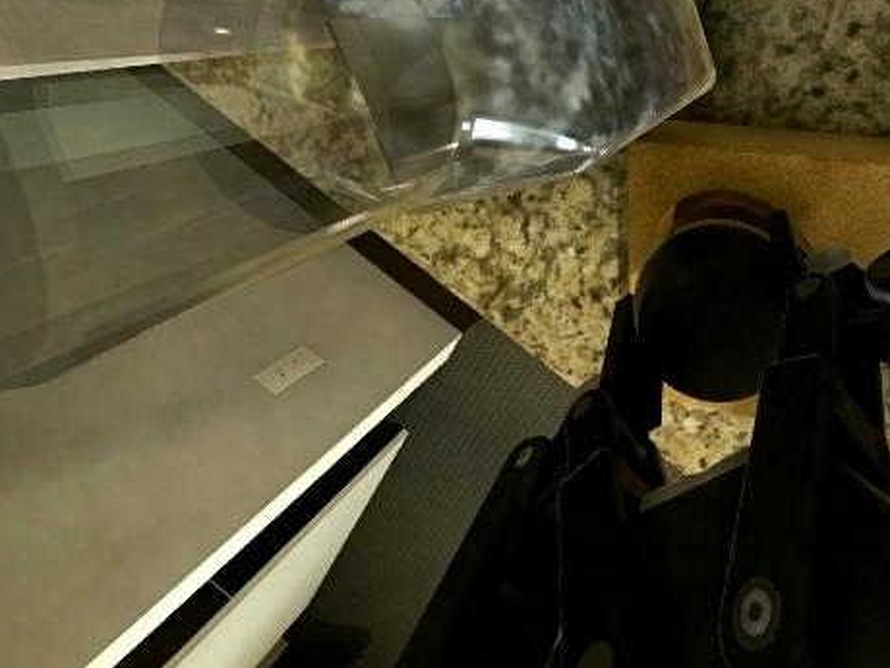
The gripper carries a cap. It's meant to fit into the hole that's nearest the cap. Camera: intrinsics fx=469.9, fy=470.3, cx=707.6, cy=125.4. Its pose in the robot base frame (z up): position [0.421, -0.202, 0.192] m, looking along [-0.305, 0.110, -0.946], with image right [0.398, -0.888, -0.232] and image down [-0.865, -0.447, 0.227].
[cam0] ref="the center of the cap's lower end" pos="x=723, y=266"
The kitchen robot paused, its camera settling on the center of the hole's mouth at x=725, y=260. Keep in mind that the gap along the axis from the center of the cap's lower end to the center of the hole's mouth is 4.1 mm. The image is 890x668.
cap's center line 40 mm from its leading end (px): x=715, y=331
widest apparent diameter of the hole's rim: 154 px
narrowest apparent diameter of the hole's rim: 133 px
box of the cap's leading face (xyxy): [659, 204, 788, 326]
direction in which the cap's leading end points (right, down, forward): [0.08, -0.16, 0.98]
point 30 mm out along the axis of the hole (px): x=706, y=308
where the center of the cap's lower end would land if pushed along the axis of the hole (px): x=725, y=261
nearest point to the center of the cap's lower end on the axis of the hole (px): x=723, y=266

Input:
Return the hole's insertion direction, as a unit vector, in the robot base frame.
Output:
[0.00, 0.00, -1.00]

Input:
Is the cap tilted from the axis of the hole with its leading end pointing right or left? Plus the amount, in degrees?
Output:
left, 7°

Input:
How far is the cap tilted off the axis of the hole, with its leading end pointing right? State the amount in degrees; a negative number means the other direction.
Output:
-7

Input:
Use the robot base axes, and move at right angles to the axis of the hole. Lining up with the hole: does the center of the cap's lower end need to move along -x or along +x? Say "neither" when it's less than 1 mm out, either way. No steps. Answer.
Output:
neither

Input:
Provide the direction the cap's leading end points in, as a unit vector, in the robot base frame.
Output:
[-0.13, 0.11, -0.99]

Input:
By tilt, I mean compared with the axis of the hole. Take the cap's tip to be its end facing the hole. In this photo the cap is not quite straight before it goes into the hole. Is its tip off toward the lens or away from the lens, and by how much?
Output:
Away from the lens, 7°

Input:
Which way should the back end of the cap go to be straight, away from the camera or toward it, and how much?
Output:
Away from the camera, 7 degrees.

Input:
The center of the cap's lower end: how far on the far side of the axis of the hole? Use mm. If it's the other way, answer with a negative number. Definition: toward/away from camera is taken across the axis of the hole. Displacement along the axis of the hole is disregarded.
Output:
0.2

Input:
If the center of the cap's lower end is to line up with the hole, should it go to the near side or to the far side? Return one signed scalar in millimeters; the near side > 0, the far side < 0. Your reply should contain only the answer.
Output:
0.2

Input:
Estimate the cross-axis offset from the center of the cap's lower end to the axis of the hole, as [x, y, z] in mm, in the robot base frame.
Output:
[0.2, 0.0, 0.0]
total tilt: 10°
